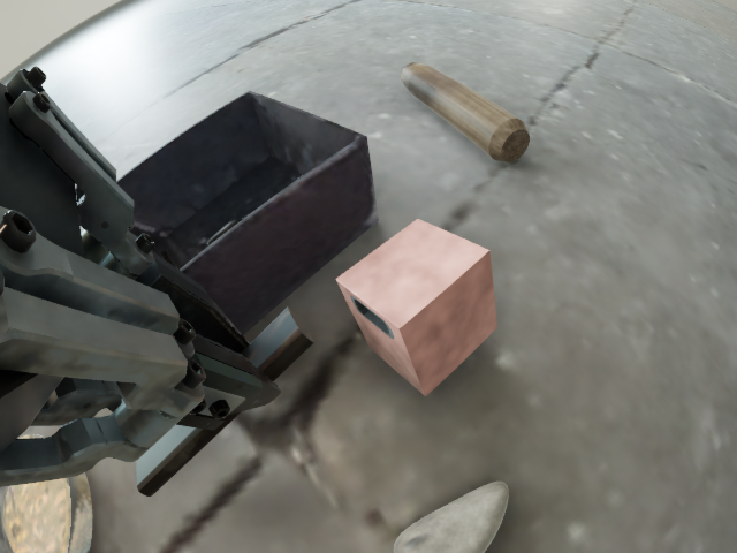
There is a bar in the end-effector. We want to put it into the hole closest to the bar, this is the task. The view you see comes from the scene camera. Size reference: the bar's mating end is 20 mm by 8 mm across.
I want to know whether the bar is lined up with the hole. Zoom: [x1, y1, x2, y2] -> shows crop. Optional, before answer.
[190, 180, 440, 430]
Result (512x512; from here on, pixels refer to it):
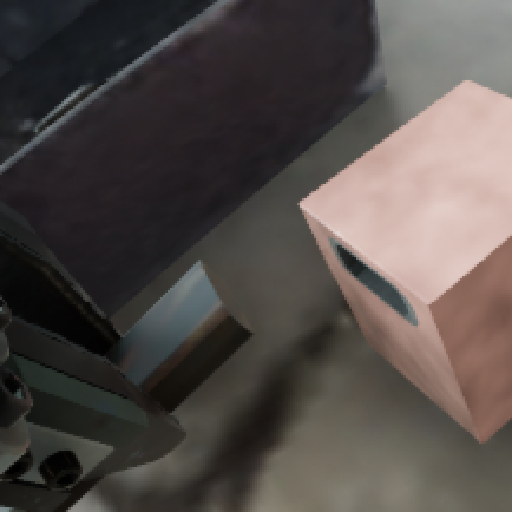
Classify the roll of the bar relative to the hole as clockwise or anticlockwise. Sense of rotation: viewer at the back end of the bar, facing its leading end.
anticlockwise
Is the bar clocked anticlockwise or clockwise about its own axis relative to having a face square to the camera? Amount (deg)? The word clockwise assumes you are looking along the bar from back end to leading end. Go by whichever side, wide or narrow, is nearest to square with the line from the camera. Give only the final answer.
34.5° clockwise
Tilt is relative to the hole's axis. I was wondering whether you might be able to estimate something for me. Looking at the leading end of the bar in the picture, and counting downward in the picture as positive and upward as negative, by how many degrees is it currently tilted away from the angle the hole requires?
-5.9°
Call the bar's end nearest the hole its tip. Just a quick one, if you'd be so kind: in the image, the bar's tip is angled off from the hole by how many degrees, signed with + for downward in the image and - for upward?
-5.9°
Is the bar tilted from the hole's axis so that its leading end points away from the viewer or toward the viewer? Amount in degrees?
14.4° toward
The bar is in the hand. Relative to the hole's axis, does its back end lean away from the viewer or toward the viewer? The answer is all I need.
away
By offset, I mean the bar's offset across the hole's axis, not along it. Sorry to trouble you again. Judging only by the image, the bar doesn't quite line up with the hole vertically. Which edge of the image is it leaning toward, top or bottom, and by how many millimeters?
Top, 13.5 mm
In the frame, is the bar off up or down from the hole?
up
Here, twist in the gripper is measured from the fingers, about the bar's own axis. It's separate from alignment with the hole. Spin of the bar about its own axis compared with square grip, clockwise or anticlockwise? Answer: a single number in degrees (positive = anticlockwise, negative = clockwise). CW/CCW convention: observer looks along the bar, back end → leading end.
24.8
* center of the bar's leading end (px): (226, 295)
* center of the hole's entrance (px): (371, 280)
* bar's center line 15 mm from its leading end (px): (166, 353)
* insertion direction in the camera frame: [0.76, -0.58, 0.30]
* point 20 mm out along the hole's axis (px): (283, 350)
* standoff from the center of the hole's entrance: 21.8 mm
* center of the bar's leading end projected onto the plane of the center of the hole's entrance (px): (323, 221)
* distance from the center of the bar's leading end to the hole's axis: 13.6 mm
